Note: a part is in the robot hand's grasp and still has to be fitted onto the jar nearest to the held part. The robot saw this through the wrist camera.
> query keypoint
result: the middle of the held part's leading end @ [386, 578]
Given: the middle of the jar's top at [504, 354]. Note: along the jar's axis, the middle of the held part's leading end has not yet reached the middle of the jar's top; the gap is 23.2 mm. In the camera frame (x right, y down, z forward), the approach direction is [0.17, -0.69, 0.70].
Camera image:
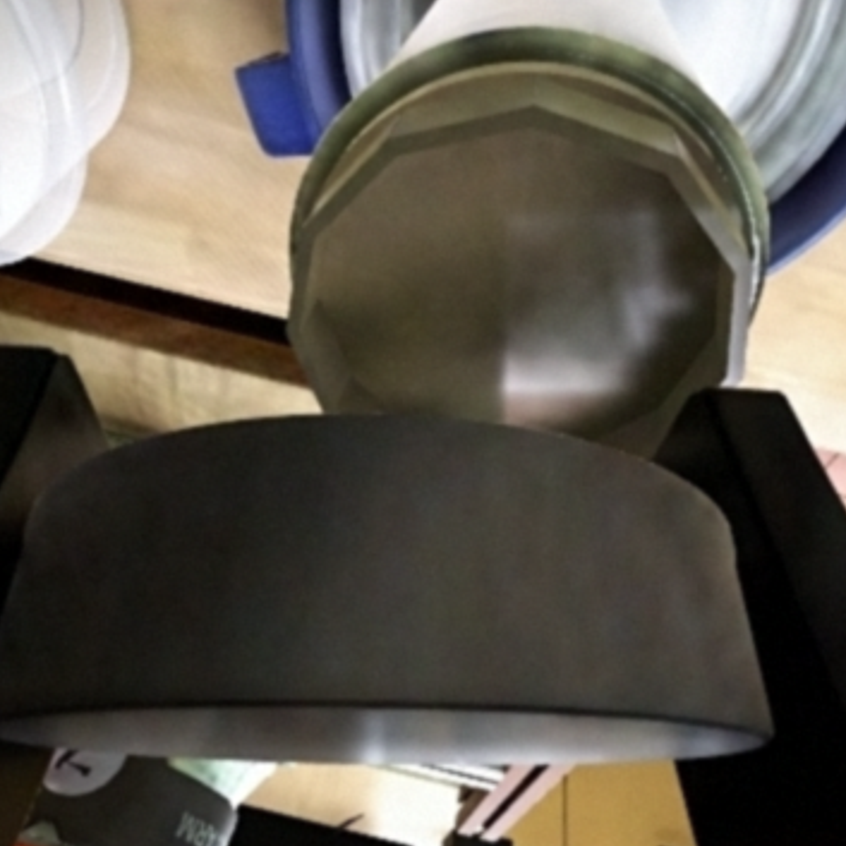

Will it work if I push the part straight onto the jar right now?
Not yet. Swing the part's rear end 10° left and 16° to the near side, pivoting on its leading end. Shift the part 6.6 mm right and 6.5 mm to the near side. Then guide it straight on.
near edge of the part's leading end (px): [413, 411]
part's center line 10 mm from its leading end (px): [381, 713]
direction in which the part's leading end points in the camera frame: [0.01, -0.88, 0.47]
